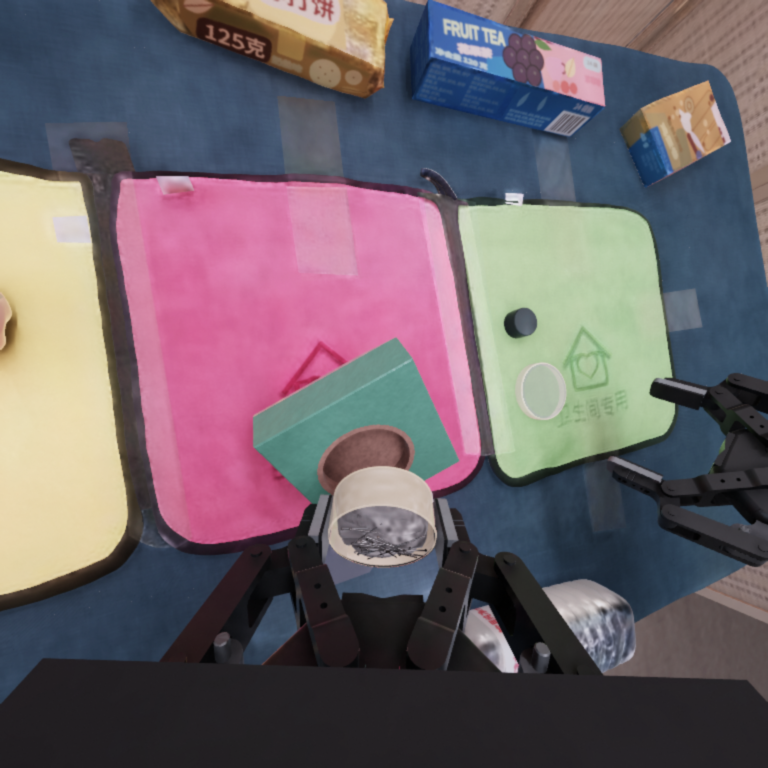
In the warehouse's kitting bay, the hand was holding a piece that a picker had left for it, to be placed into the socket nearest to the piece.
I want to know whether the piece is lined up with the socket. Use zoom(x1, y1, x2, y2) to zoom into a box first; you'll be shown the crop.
zoom(240, 380, 470, 610)
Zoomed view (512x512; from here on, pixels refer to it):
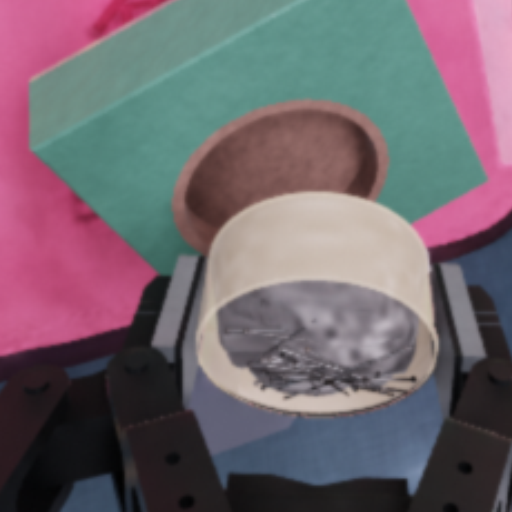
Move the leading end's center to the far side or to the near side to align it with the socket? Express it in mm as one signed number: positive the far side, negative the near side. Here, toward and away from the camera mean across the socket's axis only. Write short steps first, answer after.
Leading end at [318, 267], socket at [284, 188]
Gap along the axis ≈ 33.8 mm
Pushed straight in, it lands at [285, 178]
Its miss has a component of 9.0 px to the near side
Scale that way ≈ 2.3 px/mm
Offset = 9.0 / 2.3 = 3.9 mm
Final answer: +3.9
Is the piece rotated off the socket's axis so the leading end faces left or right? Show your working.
Leading end at [318, 267]
30 mm back along its center line: [316, 374]
If it were straight, that would be at [356, 367]
The difference has a component of 40.1 px left
At about 4.32 px/mm, that's 40.1 / 4.32 = 9.3 mm
Its back end leans asin(9.3 / 30) = 18° that way, so its leading end points right
Final answer: right
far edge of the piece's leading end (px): [340, 331]
